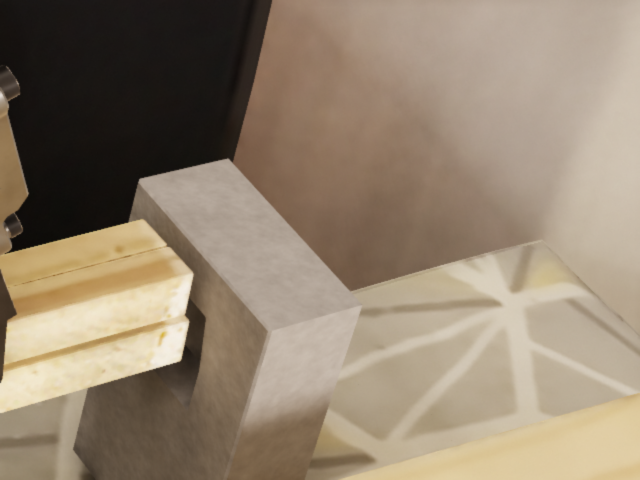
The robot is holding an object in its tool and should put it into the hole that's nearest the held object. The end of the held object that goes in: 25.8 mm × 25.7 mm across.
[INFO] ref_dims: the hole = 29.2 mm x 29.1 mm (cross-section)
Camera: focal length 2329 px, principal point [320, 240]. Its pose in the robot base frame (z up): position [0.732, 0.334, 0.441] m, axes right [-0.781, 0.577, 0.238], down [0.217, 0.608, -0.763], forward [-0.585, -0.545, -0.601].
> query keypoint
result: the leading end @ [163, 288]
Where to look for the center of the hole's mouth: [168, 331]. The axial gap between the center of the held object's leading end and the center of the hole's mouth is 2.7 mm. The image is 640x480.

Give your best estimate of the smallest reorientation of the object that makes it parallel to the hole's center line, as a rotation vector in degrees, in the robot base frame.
[0, -1, 0]

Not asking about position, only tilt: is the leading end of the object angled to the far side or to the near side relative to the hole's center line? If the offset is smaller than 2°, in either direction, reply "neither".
neither

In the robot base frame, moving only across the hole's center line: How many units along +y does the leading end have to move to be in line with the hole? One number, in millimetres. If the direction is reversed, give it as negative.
2.7

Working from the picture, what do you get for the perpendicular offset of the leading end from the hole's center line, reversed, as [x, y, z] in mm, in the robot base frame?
[0.0, 2.7, -12.6]

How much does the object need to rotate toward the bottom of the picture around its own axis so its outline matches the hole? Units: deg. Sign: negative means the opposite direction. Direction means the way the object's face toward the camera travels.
3

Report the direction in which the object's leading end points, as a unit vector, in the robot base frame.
[-1.00, 0.02, 0.02]

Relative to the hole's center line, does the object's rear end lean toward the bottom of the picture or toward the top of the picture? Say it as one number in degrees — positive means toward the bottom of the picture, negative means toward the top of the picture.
0

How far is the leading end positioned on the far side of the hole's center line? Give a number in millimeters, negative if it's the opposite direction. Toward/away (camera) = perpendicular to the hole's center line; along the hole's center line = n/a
-7.6

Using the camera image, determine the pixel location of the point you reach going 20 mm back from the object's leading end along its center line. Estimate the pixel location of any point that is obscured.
[94, 307]

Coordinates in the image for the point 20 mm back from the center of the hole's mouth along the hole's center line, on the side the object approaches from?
[100, 349]

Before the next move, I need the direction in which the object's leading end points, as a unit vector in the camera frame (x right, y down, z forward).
[0.80, -0.22, 0.56]

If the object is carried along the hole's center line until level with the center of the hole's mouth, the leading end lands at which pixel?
[172, 286]

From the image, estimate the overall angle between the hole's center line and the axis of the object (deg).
1
